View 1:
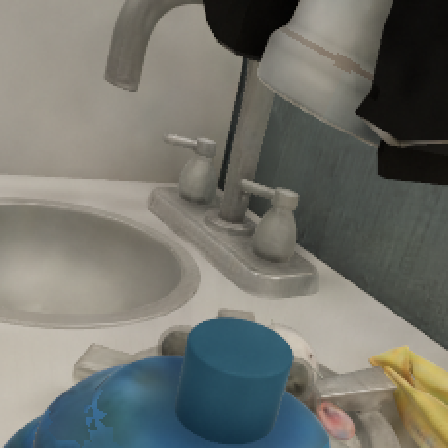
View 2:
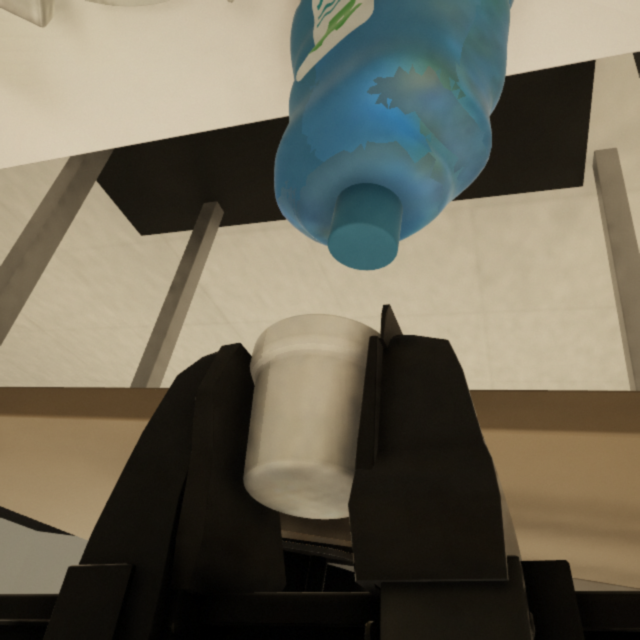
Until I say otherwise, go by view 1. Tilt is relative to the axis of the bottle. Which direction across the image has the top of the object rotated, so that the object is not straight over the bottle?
Right

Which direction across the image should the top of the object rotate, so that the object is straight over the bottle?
Left

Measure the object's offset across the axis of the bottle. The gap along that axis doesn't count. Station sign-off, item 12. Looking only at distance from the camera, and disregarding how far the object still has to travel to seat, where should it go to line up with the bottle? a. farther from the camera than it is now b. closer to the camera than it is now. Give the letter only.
b

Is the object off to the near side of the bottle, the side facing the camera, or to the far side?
far

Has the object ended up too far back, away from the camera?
Yes

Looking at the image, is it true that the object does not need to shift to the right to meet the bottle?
Yes
